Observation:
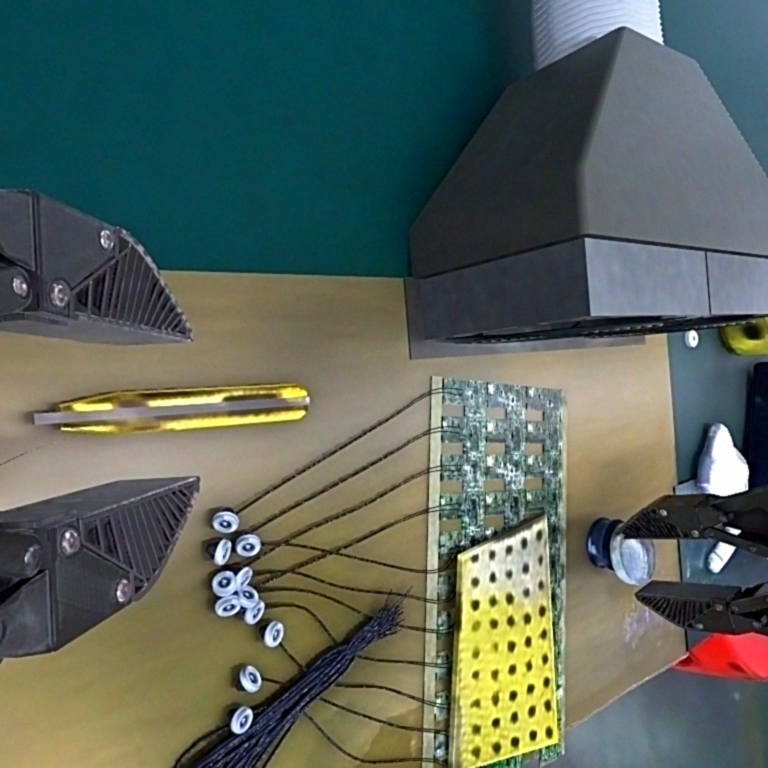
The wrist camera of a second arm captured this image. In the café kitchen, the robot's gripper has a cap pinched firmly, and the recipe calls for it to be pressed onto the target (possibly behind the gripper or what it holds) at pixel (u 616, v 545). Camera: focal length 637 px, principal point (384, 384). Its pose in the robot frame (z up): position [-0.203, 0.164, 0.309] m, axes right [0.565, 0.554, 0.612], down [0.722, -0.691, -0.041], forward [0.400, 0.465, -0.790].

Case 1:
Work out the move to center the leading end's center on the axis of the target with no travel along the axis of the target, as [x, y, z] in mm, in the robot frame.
[-4.2, 2.6, 0.0]
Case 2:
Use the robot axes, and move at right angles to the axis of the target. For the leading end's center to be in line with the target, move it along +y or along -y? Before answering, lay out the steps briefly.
Move toward the bottom of the picture ≈ -4.5 mm, along [0.53, -0.85, 0.00]
Move to the far side ≈ -2.2 mm, along [0.85, 0.53, 0.00]
y: -4.5 × -0.85 + -2.2 × 0.53 = 2.7 mm
Final answer: +y
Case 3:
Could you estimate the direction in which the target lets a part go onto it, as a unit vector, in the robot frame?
[0.00, 0.00, -1.00]
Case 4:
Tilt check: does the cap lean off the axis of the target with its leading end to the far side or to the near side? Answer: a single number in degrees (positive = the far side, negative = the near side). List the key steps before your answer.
Leading end at (628, 553)
10 mm back along its center line: (639, 553)
If it were straight, that would be at (640, 555)
The difference has a component of 0.5 px to the near side
At about 0.71 px/mm, that's 0.5 / 0.71 = 0.7 mm
Its back end leans asin(0.7 / 10) = 4° that way, so its leading end points to the far side
Final answer: +4
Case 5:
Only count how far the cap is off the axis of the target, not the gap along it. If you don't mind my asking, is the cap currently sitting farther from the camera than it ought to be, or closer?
farther
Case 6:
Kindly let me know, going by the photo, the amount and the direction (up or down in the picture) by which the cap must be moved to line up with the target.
Up, 4.5 mm
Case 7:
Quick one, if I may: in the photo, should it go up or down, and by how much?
Up, 4.5 mm
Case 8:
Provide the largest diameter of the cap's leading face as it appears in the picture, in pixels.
62
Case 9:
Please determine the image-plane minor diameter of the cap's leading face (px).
35
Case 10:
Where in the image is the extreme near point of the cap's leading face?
(609, 550)
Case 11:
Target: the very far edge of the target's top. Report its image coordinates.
(631, 547)
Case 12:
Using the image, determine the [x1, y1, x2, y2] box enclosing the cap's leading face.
[609, 522, 645, 583]
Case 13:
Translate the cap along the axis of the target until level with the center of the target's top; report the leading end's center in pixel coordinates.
(617, 551)
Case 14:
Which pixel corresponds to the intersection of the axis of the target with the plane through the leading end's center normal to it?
(627, 546)
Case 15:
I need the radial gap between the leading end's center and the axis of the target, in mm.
5.0
